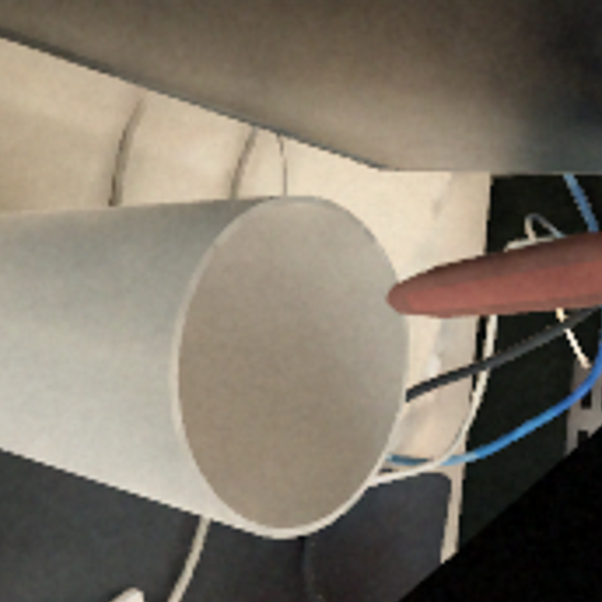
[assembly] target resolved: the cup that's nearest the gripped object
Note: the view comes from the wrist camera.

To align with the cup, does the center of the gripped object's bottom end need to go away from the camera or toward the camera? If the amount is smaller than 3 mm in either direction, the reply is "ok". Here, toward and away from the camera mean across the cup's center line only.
toward
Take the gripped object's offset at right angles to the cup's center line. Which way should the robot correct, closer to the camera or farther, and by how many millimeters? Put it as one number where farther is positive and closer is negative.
-10.1 mm
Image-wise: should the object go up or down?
Down
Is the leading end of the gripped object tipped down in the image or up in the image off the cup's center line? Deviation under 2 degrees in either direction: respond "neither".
down
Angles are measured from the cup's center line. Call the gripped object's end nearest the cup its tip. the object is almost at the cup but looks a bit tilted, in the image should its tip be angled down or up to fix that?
its tip should be angled up.
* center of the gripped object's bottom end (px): (388, 299)
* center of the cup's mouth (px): (307, 367)
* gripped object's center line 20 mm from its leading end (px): (464, 288)
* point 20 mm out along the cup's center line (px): (378, 376)
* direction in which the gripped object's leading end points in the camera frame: [-0.81, 0.10, 0.58]
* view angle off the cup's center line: 46.8 degrees
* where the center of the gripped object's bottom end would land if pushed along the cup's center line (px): (344, 297)
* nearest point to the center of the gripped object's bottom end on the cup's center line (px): (351, 372)
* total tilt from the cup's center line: 9.4 degrees
